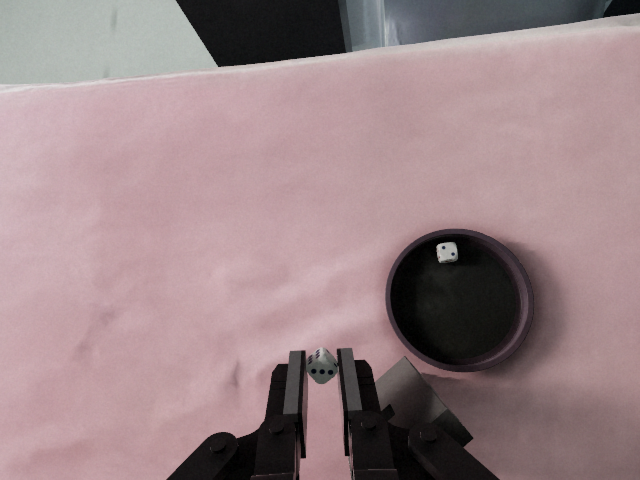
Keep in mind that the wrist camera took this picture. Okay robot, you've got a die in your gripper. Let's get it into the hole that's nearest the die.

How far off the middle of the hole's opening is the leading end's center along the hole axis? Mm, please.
30 mm
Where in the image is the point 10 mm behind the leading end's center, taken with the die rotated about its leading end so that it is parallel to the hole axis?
(314, 356)
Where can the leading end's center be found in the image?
(329, 374)
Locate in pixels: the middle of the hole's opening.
(382, 418)
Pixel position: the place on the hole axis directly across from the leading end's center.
(337, 366)
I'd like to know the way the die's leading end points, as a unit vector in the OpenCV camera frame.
[0.63, 0.76, 0.15]
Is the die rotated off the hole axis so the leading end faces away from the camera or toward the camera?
Away
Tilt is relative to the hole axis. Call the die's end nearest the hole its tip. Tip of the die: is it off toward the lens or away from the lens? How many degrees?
Away from the lens, 10°
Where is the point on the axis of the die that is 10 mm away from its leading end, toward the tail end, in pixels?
(315, 357)
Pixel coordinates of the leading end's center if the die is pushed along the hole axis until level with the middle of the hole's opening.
(374, 426)
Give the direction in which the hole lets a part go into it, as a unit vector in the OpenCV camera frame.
[0.65, 0.76, -0.01]
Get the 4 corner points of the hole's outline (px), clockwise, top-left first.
(369, 421), (390, 403), (395, 414), (373, 433)
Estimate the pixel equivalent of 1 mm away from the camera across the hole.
0.9
